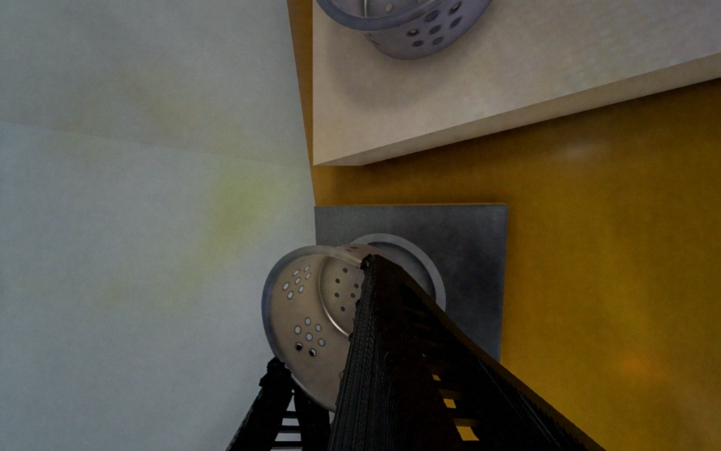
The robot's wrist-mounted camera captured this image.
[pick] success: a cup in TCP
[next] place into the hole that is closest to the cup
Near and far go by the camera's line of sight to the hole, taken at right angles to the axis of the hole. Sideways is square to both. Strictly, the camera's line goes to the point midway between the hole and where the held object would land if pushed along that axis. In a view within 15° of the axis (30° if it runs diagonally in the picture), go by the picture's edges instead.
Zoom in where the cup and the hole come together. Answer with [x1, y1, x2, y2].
[270, 200, 470, 400]
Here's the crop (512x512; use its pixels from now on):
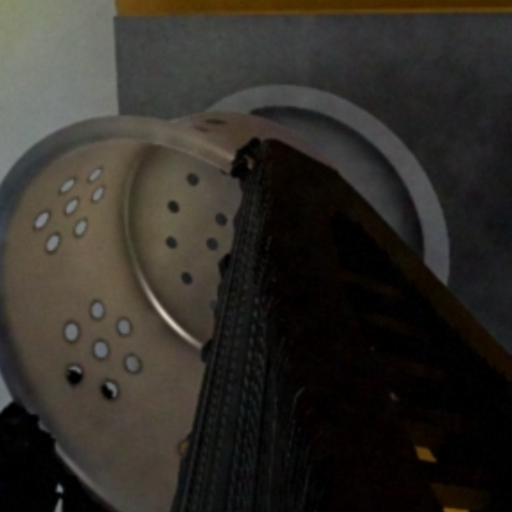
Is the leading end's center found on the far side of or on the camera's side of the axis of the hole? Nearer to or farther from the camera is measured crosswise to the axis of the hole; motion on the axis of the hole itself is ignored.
Camera's side
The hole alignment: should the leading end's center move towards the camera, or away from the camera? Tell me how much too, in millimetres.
Away, 6.4 mm
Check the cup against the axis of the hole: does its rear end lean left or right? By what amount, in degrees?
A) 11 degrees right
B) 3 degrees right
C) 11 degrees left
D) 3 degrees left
B
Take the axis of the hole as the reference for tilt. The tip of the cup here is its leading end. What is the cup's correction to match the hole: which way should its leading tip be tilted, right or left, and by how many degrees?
Right, 3 degrees
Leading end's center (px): (240, 244)
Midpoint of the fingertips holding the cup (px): (164, 285)
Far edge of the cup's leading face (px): (167, 318)
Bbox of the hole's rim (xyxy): [179, 106, 424, 357]
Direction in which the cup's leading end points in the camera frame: [0.41, -0.17, 0.90]
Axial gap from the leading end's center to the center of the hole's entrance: 28.5 mm
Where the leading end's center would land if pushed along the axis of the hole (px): (287, 199)
